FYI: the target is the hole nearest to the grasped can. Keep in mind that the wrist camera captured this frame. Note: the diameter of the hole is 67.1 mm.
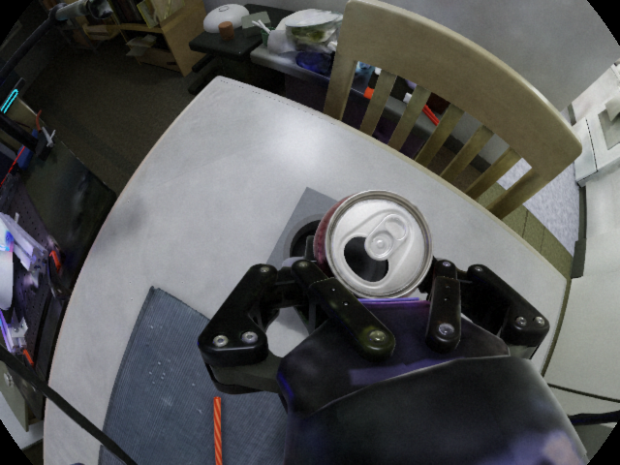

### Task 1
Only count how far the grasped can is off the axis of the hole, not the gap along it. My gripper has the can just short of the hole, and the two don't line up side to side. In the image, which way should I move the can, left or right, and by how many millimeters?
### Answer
Left, 25.0 mm
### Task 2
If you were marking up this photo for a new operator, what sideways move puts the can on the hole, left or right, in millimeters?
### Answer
Left, 25.0 mm
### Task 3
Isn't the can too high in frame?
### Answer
No
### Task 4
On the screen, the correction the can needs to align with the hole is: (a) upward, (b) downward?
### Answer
(a) upward
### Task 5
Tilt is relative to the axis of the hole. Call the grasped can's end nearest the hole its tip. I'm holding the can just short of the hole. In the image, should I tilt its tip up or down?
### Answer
Down
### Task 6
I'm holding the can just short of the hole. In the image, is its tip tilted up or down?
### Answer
Up
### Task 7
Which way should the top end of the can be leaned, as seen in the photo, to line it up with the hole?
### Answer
Right
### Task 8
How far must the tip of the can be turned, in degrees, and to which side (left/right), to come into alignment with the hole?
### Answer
3.7 degrees, left
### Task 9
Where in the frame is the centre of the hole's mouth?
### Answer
(324, 253)
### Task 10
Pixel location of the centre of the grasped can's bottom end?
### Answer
(351, 263)
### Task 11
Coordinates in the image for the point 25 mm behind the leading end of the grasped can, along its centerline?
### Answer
(354, 261)
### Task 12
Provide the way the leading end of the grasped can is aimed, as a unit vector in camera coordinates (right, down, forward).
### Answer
[0.04, 0.20, 0.98]
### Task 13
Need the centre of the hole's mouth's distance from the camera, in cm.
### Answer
24.0 cm
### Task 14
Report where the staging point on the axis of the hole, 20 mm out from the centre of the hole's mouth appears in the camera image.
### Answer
(326, 249)
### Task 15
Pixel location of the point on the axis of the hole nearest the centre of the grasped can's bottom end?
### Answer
(324, 252)
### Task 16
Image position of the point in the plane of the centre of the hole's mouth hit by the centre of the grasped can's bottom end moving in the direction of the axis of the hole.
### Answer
(350, 264)
